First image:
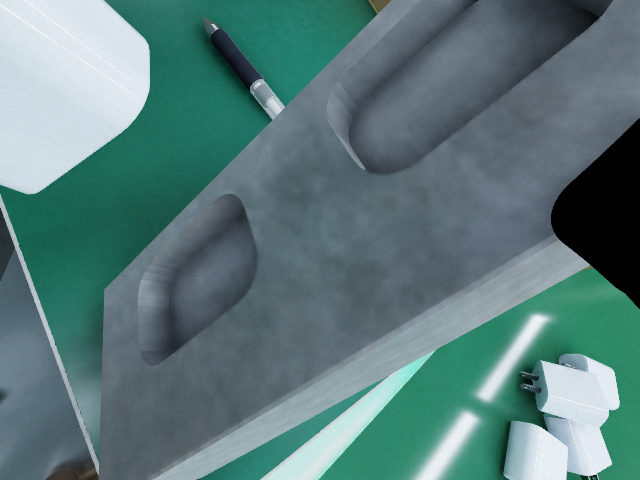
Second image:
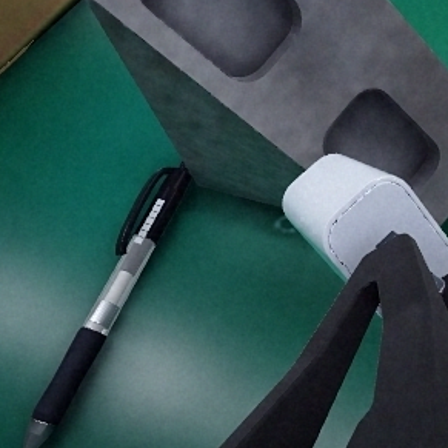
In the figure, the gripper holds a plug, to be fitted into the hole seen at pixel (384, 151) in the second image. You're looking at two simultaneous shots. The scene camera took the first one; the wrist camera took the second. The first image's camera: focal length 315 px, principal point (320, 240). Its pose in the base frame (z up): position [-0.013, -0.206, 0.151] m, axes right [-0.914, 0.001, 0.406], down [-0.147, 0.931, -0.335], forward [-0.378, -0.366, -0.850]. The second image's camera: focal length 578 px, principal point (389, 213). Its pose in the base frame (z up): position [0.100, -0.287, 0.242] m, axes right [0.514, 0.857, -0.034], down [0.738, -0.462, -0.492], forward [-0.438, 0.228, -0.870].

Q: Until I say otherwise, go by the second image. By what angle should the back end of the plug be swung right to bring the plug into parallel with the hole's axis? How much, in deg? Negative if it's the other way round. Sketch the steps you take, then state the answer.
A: Leading end at (344, 219)
20 mm back along its center line: (367, 235)
If it were straight, that would be at (368, 244)
The difference has a component of 1.0 px left
At about 3.21 px/mm, that's 1.0 / 3.21 = 0.3 mm
Its back end leans asin(0.3 / 20) = 1° that way, so its leading end points right
Answer: 1

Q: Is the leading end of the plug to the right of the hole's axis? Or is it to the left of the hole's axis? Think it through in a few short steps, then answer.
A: Leading end at (344, 219), hole at (384, 151)
Gap along the axis ≈ 31.1 mm
Pushed straight in, it lands at (314, 187)
Its miss has a component of 71.4 px left
Scale that way ≈ 2.53 px/mm
Offset = 71.4 / 2.53 = 28.2 mm
Answer: Left

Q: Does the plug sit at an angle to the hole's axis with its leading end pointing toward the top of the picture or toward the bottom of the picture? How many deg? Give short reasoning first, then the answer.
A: Leading end at (344, 219)
20 mm back along its center line: (367, 235)
If it were straight, that would be at (368, 244)
The difference has a component of 9.6 px toward the top of the picture
At about 3.06 px/mm, that's 9.6 / 3.06 = 3.1 mm
Its back end leans asin(3.1 / 20) = 9° that way, so its leading end points toward the bottom of the picture
Answer: 9° down

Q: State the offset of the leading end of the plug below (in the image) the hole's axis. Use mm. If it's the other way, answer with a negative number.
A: 9.9

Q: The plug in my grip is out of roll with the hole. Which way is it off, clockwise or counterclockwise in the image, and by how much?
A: Clockwise, by 11°.

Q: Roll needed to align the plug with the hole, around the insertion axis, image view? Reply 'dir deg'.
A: ccw 11

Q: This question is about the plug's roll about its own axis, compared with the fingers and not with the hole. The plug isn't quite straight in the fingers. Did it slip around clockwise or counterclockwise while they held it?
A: It slipped around clockwise, 10 degrees.

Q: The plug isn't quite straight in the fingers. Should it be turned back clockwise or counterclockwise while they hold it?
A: It should be turned back counterclockwise, 10 degrees.
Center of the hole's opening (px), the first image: (188, 277)
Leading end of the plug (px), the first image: (86, 118)
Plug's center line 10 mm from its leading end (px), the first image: (32, 87)
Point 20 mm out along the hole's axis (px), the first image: (107, 258)
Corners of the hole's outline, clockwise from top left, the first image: (136, 276), (235, 180), (267, 279), (140, 378)
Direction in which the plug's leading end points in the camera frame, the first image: [0.43, 0.30, 0.85]
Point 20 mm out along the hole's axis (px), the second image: (407, 167)
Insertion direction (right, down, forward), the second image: [-0.42, -0.37, 0.83]
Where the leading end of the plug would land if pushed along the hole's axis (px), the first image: (203, 180)
